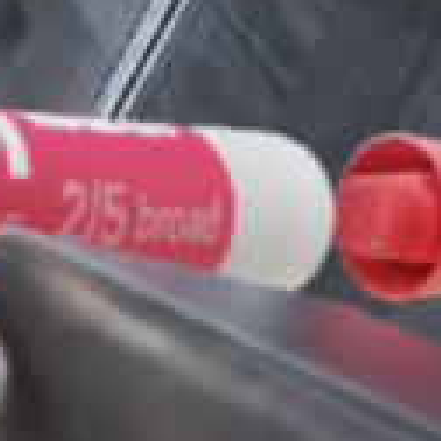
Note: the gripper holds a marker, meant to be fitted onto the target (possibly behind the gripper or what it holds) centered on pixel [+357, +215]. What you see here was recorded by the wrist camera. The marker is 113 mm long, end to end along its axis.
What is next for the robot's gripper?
Tilt the marker's tail end 11 deg away from the camera, pivoting on its leading end. Shift the marker 3.4 mm toward the camera. Then push it straight on.
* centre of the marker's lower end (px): (269, 216)
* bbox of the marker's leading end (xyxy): [204, 133, 337, 299]
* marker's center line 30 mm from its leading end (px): (84, 208)
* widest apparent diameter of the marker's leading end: 165 px
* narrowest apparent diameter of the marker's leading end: 132 px
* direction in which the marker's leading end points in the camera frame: [0.66, 0.04, 0.75]
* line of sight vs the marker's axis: 37 deg
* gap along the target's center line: 10.1 mm
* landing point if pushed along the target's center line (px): (335, 218)
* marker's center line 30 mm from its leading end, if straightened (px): (45, 208)
